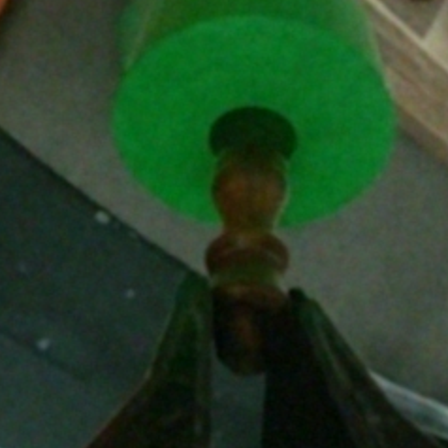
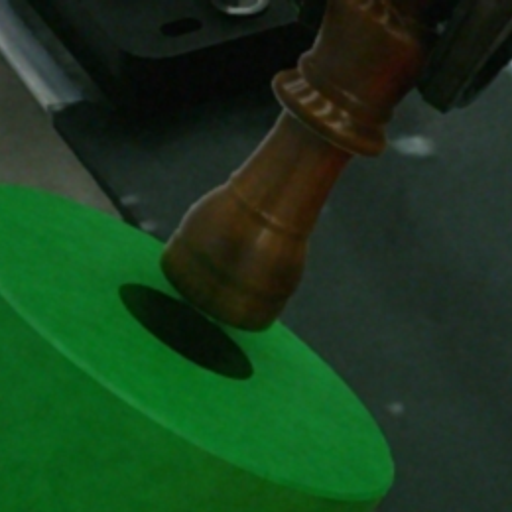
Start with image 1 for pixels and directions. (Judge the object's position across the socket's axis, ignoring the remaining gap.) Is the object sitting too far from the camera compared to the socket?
Yes

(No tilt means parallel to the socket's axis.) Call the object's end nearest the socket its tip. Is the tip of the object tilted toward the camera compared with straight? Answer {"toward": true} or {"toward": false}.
{"toward": false}

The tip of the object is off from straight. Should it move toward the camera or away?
toward
